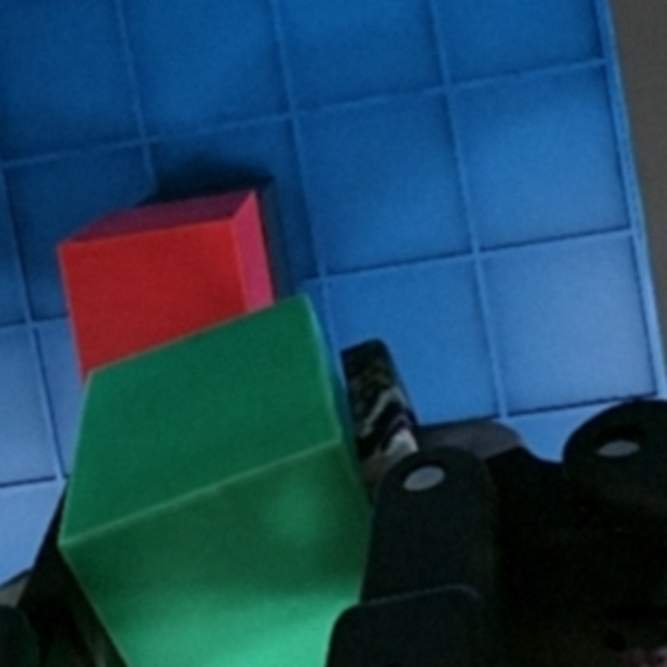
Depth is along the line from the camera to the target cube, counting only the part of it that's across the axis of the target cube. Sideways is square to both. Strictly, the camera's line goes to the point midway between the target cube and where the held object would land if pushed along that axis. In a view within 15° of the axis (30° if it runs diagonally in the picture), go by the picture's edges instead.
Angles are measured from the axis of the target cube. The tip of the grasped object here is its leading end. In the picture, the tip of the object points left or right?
left
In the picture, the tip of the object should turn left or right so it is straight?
right
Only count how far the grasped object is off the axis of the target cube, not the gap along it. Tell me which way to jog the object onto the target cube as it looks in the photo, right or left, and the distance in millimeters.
Left, 20 millimeters
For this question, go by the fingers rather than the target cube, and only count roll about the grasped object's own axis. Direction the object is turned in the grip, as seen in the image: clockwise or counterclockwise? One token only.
clockwise
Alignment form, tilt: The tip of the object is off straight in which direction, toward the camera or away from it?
The tip is off straight by 8° toward the camera.
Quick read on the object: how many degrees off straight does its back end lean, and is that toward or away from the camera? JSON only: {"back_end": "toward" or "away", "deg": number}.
{"back_end": "away", "deg": 8}
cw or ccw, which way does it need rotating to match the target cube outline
cw
